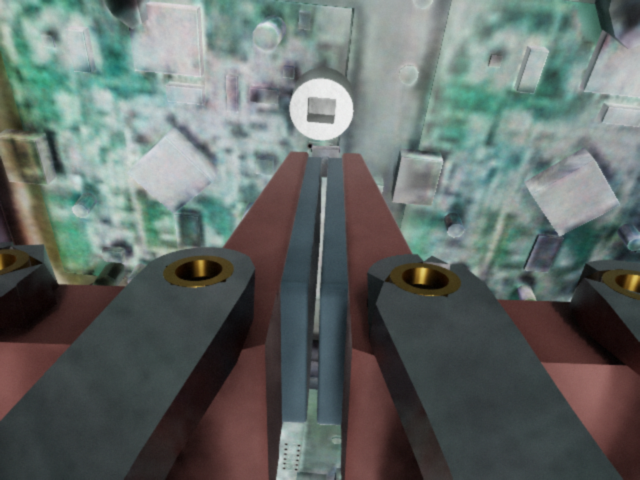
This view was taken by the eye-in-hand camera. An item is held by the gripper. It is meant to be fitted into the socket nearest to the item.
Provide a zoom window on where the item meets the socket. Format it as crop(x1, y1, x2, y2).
crop(270, 70, 420, 220)
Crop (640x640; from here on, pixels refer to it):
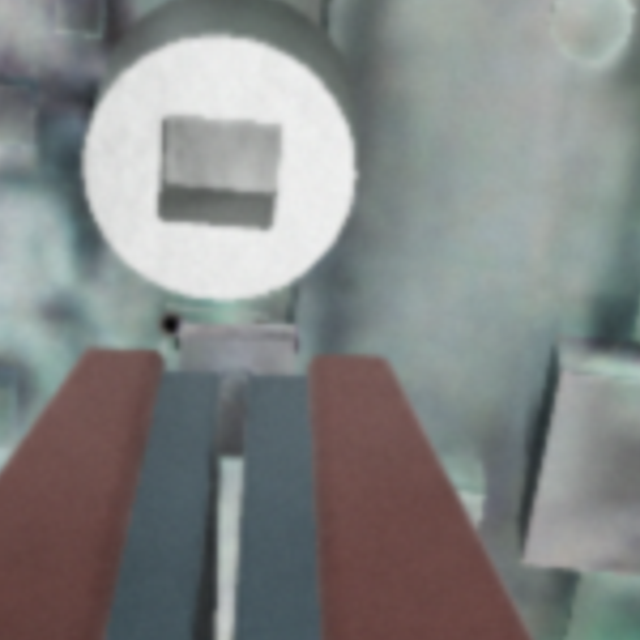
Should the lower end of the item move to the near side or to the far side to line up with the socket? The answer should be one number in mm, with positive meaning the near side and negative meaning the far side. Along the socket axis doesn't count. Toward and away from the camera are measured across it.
+3.1
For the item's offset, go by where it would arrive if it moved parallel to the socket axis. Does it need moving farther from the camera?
No.
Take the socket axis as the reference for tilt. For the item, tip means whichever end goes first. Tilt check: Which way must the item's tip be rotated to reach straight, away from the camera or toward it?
The tip must be rotated 10° toward the camera.
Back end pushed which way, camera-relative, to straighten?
Away from the camera.
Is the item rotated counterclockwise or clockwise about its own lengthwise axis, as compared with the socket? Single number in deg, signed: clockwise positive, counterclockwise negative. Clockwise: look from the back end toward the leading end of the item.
-4
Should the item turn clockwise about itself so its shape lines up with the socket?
Yes
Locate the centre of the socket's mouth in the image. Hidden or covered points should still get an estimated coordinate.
(219, 173)
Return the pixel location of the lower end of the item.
(237, 369)
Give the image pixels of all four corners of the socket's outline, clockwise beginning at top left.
(162, 113), (283, 124), (273, 231), (156, 220)
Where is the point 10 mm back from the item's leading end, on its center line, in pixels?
(233, 425)
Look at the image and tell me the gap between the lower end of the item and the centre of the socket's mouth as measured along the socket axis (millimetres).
20.5
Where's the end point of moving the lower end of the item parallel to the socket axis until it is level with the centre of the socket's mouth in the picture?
(252, 226)
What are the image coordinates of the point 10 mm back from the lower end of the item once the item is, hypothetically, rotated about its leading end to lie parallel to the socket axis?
(228, 456)
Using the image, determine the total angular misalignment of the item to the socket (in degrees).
10
